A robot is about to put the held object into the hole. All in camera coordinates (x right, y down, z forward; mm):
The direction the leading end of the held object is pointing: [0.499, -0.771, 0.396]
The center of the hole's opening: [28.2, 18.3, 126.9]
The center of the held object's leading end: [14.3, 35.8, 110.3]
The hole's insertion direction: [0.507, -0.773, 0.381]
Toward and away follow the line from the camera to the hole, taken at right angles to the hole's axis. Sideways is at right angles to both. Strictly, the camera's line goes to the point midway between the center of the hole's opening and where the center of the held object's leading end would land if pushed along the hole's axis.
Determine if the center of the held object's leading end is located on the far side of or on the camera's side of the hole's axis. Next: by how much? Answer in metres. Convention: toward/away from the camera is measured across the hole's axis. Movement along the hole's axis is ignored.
camera's side, 0.007 m
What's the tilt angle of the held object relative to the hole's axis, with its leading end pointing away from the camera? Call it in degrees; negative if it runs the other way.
1
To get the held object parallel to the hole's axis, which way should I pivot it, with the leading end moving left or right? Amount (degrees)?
right, 1°
